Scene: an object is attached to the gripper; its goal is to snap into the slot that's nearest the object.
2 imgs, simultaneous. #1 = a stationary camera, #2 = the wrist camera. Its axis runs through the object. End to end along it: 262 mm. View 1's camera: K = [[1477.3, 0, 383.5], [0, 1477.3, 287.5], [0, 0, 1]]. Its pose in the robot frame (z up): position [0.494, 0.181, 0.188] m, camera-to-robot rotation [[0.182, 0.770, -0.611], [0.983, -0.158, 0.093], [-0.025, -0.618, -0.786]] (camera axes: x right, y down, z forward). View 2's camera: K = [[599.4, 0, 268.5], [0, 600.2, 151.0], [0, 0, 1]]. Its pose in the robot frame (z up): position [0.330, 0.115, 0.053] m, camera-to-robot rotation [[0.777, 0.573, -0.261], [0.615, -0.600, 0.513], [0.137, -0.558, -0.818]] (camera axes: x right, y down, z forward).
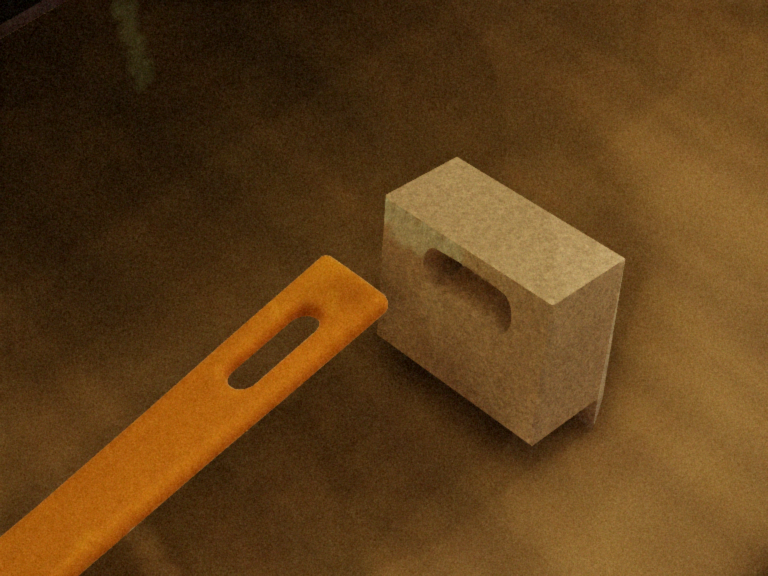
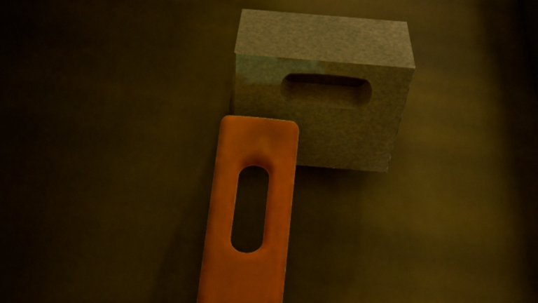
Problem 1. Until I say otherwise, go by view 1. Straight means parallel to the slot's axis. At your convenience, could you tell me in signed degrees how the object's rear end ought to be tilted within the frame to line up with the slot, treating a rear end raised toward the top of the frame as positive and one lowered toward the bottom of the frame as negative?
+10°

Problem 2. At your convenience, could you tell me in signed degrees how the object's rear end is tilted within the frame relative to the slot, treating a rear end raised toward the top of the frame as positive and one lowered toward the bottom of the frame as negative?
-10°

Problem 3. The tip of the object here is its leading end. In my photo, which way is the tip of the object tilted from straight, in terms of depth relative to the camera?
Toward the camera

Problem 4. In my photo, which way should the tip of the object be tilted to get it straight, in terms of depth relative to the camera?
Away from the camera

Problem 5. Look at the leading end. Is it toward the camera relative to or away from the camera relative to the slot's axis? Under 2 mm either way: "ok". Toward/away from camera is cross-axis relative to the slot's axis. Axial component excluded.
Away

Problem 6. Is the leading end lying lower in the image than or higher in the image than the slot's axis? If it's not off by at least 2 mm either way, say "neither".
Higher

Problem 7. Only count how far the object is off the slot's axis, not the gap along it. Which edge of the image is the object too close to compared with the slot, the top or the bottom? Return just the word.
top

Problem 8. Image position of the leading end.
(359, 278)

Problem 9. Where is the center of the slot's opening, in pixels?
(466, 289)

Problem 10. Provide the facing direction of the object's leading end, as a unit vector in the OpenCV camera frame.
[0.71, -0.61, 0.35]

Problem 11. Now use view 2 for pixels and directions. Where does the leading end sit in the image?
(260, 120)

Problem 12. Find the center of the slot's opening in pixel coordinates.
(325, 91)

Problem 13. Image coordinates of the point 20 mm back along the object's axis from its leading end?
(253, 181)

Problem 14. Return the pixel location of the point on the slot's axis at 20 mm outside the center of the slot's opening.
(326, 134)

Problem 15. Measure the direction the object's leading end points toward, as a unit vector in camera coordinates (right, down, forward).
[0.09, -0.86, 0.50]

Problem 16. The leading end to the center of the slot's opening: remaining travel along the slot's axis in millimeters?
17 mm

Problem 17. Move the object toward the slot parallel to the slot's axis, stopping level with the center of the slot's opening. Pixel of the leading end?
(264, 84)

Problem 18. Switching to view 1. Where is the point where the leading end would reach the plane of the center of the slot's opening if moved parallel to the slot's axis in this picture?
(409, 249)

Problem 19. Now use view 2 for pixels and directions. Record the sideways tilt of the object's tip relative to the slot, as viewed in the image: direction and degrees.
Right, 2°

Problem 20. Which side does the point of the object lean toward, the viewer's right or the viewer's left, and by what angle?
The viewer's right, 2°
